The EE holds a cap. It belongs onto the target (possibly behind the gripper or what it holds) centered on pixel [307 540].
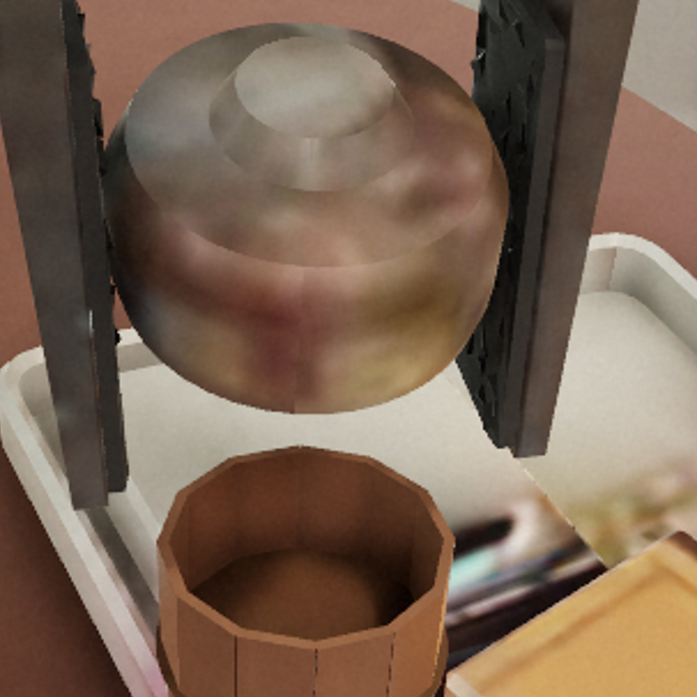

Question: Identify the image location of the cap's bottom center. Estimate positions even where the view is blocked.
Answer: (302, 276)

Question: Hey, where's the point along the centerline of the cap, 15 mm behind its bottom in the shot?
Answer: (308, 173)

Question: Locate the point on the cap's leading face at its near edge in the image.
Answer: (294, 417)

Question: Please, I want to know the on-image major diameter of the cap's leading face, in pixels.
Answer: 368

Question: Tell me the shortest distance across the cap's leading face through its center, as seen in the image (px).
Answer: 261

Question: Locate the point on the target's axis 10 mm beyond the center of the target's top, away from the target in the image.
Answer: (310, 479)

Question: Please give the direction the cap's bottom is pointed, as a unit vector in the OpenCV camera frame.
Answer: [-0.12, 0.57, 0.81]

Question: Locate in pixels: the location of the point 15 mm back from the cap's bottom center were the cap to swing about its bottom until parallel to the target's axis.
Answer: (306, 157)

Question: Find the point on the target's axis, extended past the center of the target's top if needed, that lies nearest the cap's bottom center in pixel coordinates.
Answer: (318, 317)

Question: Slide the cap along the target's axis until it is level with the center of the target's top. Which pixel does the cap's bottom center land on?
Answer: (293, 499)

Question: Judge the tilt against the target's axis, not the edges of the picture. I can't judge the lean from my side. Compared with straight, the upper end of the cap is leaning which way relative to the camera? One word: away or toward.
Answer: toward

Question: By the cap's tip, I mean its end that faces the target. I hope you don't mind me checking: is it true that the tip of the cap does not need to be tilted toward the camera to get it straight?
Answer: No

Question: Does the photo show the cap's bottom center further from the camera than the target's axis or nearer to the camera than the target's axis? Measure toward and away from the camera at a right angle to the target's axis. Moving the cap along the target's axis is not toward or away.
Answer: further

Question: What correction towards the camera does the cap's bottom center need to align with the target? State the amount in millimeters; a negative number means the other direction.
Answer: 7.6

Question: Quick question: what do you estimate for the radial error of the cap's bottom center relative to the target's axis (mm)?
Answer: 7.8
